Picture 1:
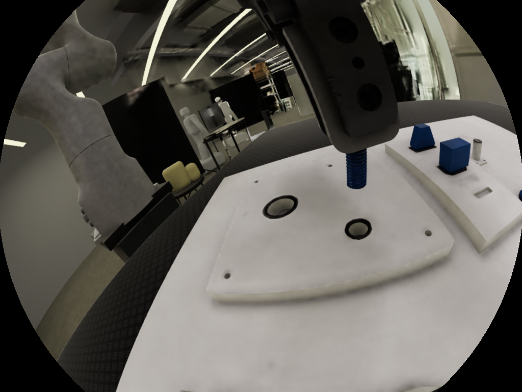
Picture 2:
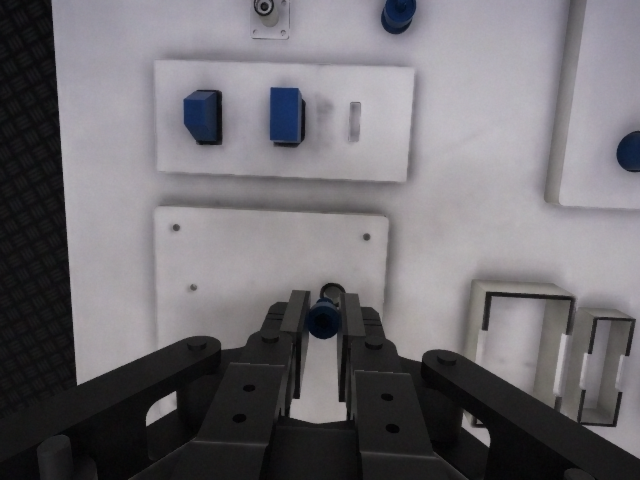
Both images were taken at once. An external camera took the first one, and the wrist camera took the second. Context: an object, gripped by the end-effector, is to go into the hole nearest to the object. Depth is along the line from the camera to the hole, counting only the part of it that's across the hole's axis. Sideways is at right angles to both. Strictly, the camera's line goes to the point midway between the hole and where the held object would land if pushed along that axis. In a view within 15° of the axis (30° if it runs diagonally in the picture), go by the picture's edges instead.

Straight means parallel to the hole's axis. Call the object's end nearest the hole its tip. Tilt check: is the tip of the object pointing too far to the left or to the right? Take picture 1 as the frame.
left
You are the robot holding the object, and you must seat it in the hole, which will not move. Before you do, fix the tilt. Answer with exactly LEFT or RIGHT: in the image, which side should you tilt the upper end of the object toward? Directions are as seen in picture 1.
LEFT
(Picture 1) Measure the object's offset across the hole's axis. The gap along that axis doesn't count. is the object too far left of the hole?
no
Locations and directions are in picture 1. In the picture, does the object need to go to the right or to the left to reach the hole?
It needs to go to the left.
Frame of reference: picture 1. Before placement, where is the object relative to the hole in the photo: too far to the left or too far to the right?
It's too far to the right.
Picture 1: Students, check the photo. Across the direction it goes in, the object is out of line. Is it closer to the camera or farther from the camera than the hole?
Farther
